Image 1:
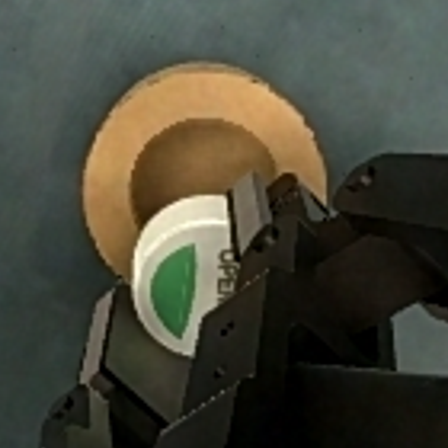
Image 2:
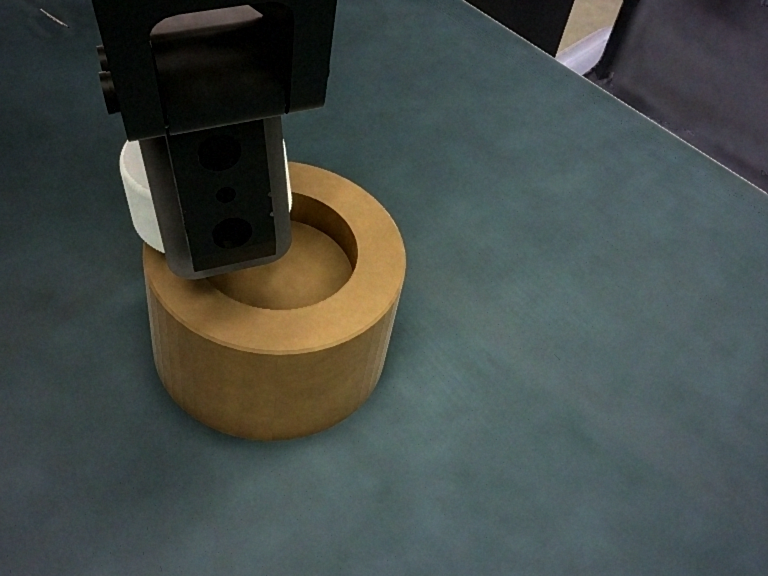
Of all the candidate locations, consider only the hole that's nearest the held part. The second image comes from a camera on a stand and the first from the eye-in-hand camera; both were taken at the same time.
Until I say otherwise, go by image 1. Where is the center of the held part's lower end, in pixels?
(208, 264)
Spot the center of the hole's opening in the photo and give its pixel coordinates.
(205, 193)
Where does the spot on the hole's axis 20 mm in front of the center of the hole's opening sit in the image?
(207, 213)
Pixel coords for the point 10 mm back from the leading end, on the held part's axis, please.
(209, 284)
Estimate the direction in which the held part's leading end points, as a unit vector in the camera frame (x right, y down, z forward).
[-0.07, -0.39, 0.92]
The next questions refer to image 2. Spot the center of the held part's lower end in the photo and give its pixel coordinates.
(212, 205)
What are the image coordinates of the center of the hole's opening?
(277, 246)
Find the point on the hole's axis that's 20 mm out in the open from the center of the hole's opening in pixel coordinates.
(282, 171)
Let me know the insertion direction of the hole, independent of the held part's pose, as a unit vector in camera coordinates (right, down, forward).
[-0.14, 0.64, 0.75]
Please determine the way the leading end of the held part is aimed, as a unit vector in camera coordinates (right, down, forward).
[0.00, 0.69, 0.72]
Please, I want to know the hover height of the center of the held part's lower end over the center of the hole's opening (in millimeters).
4.2 mm
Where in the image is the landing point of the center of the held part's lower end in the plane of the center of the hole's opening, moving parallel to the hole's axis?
(213, 220)
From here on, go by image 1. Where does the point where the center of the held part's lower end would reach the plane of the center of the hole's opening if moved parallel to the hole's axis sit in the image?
(207, 259)
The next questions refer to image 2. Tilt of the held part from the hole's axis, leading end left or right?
Right
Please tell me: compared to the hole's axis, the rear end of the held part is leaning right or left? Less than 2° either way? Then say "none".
Left
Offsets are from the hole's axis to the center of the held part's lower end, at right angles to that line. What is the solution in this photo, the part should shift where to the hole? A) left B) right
B
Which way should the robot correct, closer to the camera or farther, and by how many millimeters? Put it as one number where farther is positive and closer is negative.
-6.6 mm
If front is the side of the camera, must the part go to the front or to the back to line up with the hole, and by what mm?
To the front, 6.6 mm.
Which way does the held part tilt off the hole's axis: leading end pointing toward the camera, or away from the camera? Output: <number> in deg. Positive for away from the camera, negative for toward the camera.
-4
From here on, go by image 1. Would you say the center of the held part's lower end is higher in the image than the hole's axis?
No
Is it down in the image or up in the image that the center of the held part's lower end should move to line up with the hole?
Up
